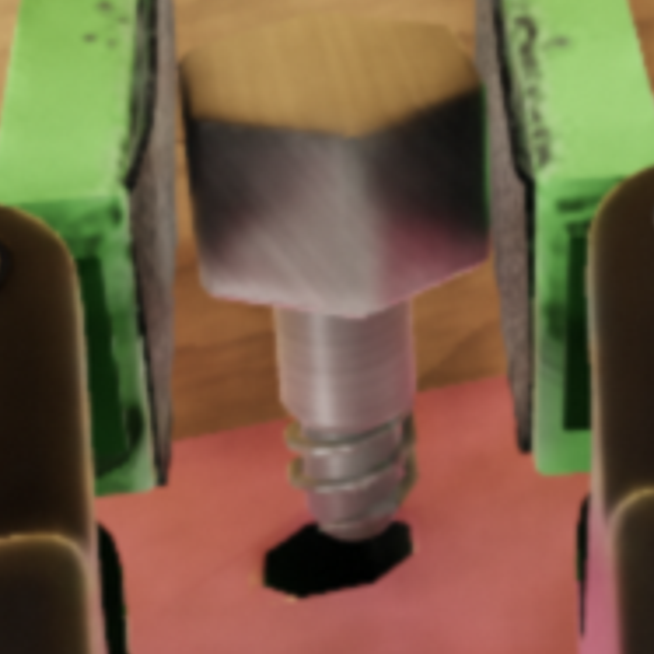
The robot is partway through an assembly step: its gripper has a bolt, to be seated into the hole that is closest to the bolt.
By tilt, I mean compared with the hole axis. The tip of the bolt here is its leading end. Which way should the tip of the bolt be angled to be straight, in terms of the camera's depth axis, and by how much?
Toward the camera, 7.2°

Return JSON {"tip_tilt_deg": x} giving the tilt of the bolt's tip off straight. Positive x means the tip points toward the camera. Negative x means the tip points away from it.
{"tip_tilt_deg": -7.2}

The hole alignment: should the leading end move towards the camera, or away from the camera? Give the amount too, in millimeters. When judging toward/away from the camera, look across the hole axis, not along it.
Away, 0.6 mm

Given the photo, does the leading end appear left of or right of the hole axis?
Right

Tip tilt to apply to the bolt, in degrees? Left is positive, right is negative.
-7.3°

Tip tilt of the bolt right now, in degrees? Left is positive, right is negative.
+7.3°

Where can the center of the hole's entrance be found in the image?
(335, 546)

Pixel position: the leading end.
(356, 521)

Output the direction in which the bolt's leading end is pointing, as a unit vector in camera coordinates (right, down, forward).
[0.03, 0.93, 0.36]

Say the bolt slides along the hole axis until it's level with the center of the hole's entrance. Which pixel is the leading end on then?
(361, 544)
